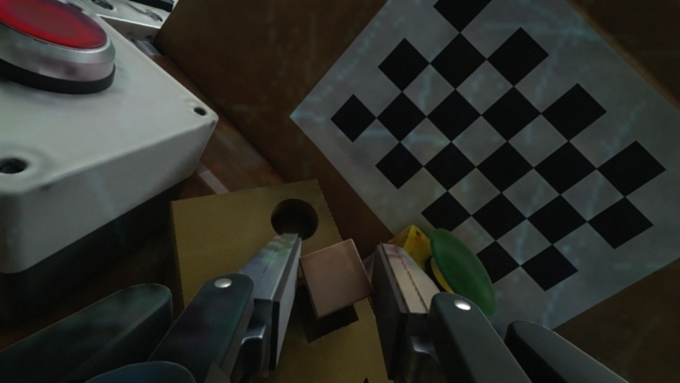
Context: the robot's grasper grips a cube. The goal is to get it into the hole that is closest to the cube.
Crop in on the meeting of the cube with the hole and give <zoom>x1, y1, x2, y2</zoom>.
<zoom>230, 203, 410, 383</zoom>
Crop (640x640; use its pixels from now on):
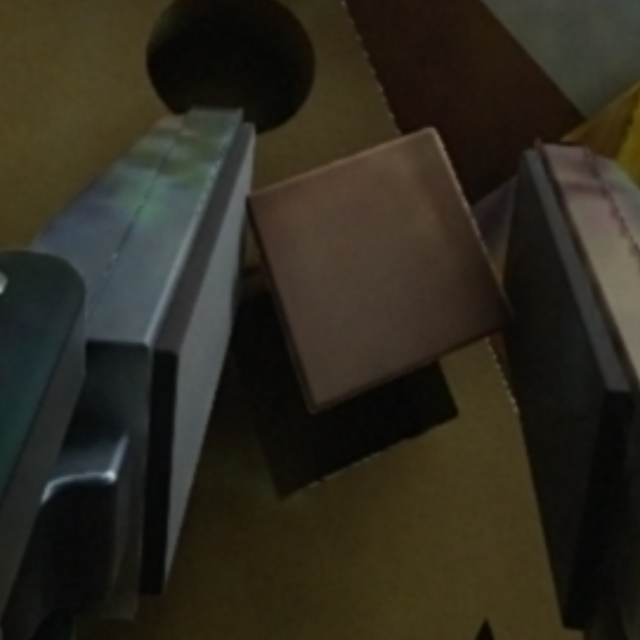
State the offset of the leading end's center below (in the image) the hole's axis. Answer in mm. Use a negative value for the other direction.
-6.3
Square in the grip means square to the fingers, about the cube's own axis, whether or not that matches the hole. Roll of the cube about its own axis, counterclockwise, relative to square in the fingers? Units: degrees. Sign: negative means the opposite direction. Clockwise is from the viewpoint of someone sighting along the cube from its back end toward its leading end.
26
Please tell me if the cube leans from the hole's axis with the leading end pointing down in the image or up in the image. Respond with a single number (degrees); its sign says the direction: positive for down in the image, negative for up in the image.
-8
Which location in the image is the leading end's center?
(364, 286)
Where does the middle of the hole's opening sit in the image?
(337, 353)
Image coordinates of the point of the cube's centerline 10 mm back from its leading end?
(370, 273)
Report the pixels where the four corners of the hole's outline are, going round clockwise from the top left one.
(213, 290), (386, 230), (460, 415), (278, 502)
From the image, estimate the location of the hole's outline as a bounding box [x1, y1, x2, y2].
[213, 230, 460, 502]
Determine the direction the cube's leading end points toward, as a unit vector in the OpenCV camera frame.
[-0.09, 0.45, 0.89]
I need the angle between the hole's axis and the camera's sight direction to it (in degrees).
19
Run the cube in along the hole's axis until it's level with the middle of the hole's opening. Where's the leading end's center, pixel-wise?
(354, 295)
